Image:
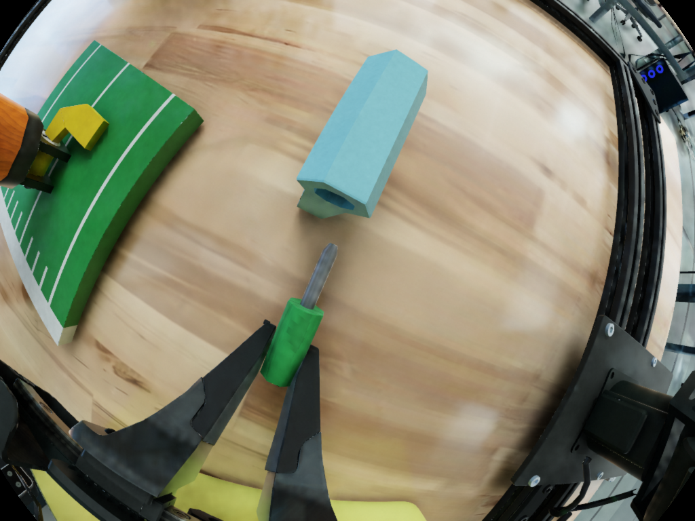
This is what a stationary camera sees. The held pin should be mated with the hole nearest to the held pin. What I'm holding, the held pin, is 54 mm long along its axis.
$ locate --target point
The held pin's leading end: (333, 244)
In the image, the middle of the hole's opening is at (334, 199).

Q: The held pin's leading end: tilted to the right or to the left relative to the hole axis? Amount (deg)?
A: 1° left
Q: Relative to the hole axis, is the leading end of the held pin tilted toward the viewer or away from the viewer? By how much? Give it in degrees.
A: 7° toward
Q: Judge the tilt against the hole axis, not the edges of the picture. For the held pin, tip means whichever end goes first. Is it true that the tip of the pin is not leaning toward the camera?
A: No
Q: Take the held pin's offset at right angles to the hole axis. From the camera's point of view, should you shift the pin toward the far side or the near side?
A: The near side
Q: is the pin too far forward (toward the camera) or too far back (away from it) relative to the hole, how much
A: too far back, 7.4 mm
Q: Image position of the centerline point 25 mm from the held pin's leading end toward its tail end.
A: (304, 310)
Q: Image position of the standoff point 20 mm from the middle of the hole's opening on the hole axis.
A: (306, 256)
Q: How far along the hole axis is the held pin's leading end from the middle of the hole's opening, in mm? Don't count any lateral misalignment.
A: 12.4 mm
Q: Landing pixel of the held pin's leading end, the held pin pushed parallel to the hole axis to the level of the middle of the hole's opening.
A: (348, 211)
